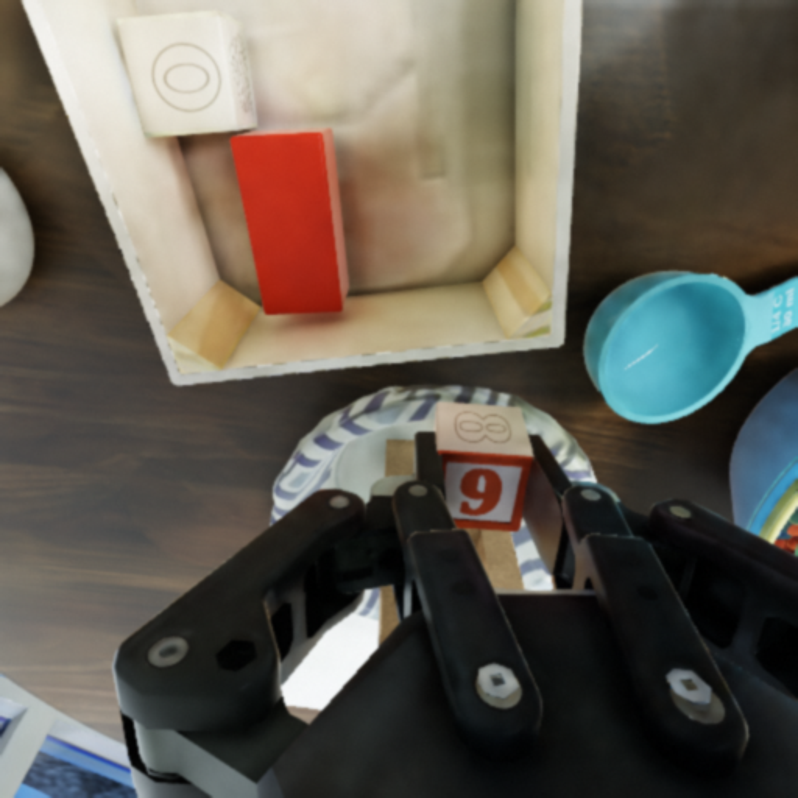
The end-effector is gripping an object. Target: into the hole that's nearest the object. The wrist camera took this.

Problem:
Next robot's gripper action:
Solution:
Twist the object 3° counterclockwise, as seen from its rear end. Shift the object 5.1 mm left and 2.3 mm farther from the camera. Then slide it straight in.

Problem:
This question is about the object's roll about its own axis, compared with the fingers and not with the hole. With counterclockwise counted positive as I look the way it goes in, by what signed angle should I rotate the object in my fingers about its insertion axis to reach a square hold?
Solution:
3°

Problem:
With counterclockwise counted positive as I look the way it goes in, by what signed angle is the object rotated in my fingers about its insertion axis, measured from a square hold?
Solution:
-3°

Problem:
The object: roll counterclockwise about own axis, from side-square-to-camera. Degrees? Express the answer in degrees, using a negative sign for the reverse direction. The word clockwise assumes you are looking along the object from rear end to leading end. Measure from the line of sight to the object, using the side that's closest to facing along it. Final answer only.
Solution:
10

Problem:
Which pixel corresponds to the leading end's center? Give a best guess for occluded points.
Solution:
(471, 498)

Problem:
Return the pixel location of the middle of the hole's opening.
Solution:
(447, 556)

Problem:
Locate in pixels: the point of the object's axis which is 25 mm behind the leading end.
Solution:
(480, 437)

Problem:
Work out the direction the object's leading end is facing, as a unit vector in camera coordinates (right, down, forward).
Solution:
[-0.04, 0.86, 0.51]

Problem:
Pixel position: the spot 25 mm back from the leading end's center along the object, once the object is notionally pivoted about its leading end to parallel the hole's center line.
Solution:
(481, 438)

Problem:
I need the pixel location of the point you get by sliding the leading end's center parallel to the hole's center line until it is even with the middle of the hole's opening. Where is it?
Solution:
(459, 564)
